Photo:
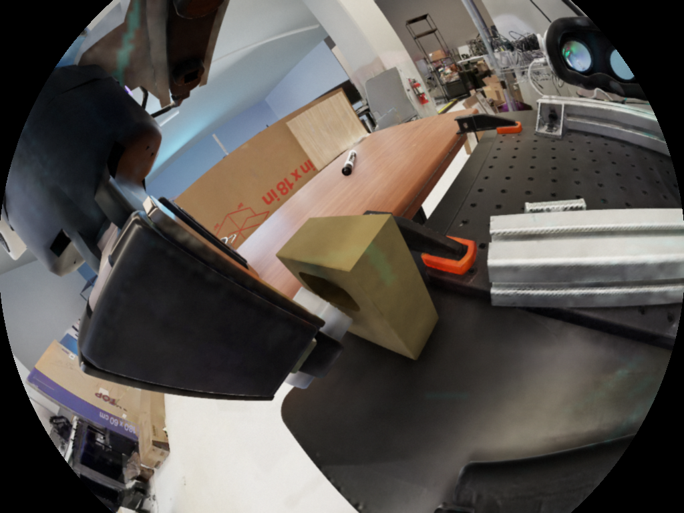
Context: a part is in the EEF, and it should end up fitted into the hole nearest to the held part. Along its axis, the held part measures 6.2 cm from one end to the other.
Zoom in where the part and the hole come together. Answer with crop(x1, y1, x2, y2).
crop(270, 230, 410, 370)
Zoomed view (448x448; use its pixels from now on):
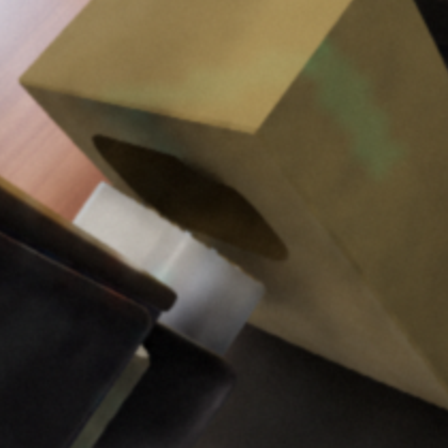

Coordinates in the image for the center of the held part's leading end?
(180, 232)

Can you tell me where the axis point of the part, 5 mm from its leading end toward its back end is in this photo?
(165, 255)

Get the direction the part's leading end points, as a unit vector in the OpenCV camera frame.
[0.55, -0.80, 0.23]

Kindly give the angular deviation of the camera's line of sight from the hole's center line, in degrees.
75 degrees

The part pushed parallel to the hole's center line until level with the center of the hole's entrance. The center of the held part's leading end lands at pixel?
(194, 213)

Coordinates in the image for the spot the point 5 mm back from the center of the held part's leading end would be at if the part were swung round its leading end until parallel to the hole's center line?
(164, 253)

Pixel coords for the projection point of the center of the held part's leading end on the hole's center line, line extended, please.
(170, 215)

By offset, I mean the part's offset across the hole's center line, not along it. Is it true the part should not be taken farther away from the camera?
Yes

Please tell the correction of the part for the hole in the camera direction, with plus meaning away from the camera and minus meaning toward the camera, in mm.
-5.0 mm

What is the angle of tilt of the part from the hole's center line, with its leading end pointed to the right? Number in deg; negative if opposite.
-3

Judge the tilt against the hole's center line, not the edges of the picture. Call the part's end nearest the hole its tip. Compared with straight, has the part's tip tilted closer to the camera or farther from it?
Closer to the camera.

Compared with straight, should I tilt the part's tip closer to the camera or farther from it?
Farther from the camera.

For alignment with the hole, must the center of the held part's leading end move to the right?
No

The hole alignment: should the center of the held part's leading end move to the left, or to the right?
Left
